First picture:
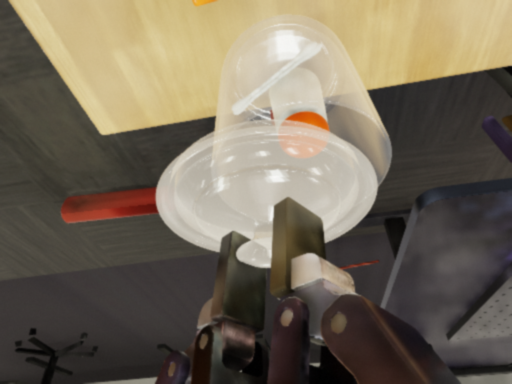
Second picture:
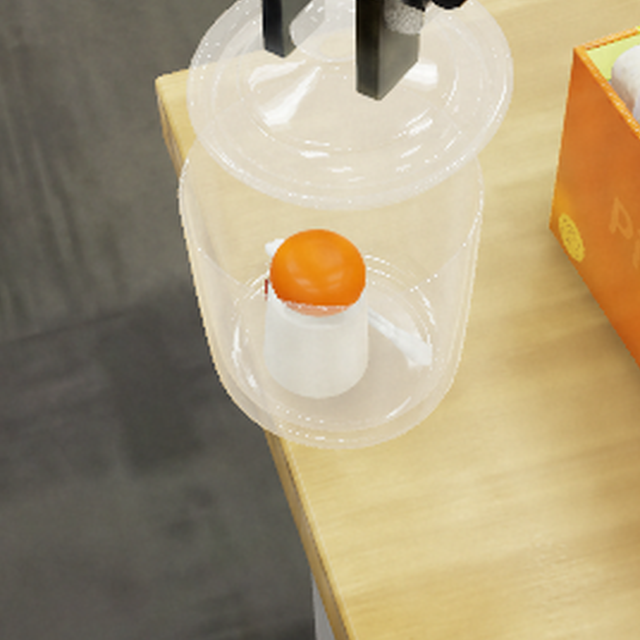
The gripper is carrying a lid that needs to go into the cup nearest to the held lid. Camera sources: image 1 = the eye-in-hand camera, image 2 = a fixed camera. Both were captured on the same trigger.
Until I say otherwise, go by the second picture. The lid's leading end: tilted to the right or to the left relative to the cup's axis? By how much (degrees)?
3.6° right
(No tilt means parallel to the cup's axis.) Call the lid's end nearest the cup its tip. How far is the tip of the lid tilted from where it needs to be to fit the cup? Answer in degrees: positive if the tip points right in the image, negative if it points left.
+3.6°
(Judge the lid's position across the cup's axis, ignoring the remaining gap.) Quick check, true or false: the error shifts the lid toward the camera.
False
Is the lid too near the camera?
No
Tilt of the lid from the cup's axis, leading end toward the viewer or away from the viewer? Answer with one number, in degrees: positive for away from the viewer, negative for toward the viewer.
0.8
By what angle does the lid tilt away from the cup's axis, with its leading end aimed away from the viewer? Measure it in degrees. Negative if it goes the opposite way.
0.8
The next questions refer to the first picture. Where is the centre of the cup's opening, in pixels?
(300, 174)
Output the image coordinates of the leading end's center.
(265, 188)
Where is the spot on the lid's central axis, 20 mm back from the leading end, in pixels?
(268, 226)
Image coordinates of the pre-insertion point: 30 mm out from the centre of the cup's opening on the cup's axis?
(308, 223)
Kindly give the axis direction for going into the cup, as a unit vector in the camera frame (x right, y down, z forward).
[-0.04, -0.77, 0.64]
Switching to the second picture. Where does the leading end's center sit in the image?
(347, 99)
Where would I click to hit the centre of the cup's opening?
(328, 184)
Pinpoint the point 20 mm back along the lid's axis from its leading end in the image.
(342, 54)
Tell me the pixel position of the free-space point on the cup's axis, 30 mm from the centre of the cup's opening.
(325, 119)
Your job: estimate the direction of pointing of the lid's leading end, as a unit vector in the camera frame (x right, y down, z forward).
[0.24, 0.63, 0.74]
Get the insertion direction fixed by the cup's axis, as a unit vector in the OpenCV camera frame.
[0.18, 0.64, 0.74]
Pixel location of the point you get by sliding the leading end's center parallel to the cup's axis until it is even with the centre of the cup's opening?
(348, 133)
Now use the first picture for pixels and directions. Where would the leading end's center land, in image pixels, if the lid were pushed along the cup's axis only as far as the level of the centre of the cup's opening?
(263, 163)
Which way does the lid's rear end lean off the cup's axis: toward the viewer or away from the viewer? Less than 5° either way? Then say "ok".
ok
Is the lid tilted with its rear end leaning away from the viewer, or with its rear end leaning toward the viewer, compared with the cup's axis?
away
